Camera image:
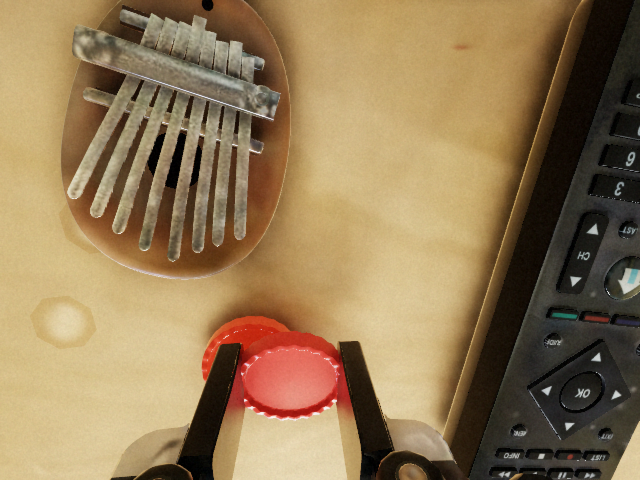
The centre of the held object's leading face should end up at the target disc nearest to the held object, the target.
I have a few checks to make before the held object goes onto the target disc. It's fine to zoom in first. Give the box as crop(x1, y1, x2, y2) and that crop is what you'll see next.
crop(170, 220, 430, 480)
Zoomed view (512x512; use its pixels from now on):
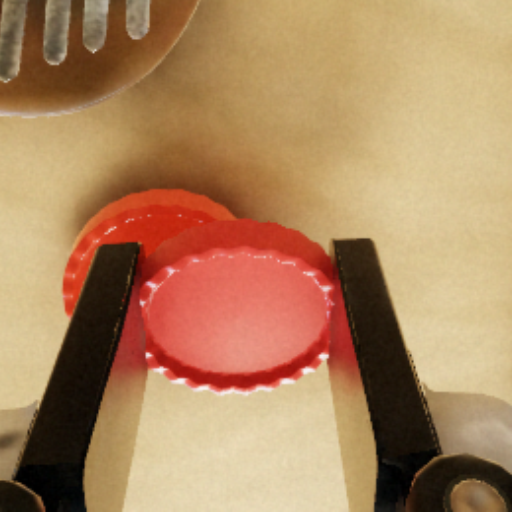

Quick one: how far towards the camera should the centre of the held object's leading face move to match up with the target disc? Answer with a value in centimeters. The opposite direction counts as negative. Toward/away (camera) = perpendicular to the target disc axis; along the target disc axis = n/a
-0.49

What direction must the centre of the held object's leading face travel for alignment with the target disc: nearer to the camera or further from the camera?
Further

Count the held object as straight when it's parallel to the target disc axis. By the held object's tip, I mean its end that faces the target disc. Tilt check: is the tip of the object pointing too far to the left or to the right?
right

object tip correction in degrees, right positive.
-3

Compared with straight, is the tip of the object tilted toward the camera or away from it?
The tip is tilted 13° toward the camera.

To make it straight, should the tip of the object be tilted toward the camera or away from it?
The tip should be tilted 13° away from the camera.
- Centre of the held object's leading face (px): (238, 293)
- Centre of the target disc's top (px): (161, 292)
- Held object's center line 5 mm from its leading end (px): (238, 321)
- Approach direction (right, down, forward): [-0.12, -0.27, 0.96]
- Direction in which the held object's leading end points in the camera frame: [-0.06, -0.47, 0.88]
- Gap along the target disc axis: 0.74 cm
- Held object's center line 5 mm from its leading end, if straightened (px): (240, 315)
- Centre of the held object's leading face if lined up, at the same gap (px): (157, 323)
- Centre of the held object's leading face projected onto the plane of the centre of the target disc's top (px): (237, 265)
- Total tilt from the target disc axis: 13 degrees
